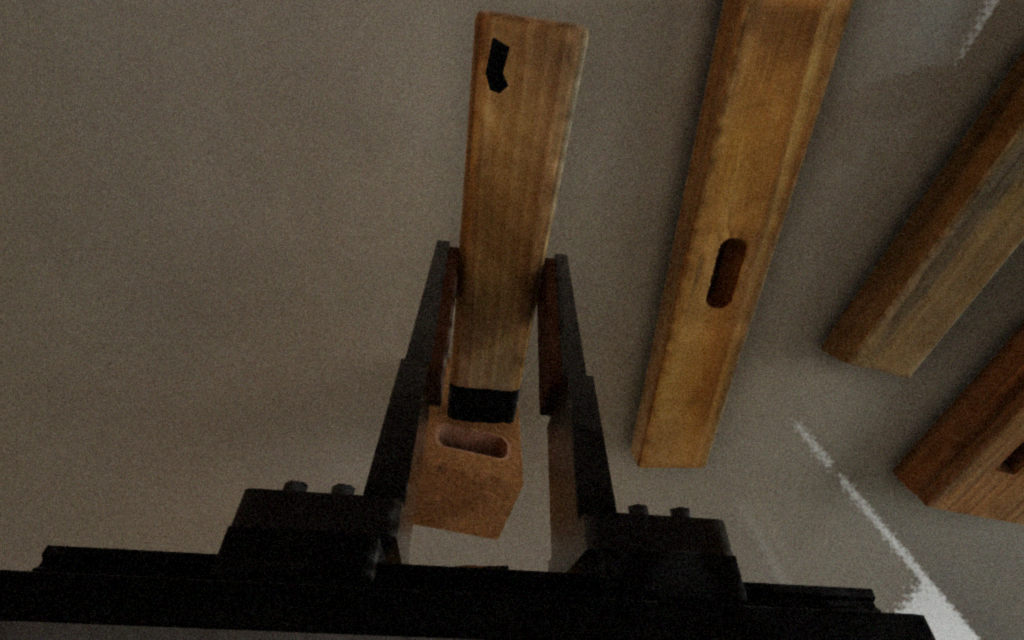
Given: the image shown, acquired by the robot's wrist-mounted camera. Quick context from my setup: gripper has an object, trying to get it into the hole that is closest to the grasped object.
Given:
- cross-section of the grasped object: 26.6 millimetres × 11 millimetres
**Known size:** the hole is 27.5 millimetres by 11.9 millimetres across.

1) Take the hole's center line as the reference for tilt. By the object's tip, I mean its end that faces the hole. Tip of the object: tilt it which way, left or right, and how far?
9° to the left

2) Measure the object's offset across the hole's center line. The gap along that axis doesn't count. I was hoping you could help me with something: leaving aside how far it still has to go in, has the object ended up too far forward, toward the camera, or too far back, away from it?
back

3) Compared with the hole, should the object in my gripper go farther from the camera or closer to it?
It should go closer to the camera.

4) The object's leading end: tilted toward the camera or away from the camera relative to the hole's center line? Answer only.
away

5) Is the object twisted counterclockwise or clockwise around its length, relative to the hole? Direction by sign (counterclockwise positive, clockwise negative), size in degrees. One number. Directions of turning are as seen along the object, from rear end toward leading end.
1

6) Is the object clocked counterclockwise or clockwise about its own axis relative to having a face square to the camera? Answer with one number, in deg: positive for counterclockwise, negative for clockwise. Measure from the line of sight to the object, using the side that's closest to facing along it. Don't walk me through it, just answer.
4

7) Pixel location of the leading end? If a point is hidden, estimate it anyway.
(481, 413)

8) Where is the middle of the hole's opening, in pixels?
(473, 441)

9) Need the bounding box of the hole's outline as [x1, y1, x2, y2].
[438, 425, 507, 457]

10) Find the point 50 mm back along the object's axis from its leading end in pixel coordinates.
(494, 311)

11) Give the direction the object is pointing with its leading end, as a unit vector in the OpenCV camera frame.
[-0.13, 0.80, 0.59]

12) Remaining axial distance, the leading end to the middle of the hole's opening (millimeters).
8.9 mm

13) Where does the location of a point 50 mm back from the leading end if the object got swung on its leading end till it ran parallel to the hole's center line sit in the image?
(521, 305)

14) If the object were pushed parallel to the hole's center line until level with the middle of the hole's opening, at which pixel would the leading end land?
(474, 430)
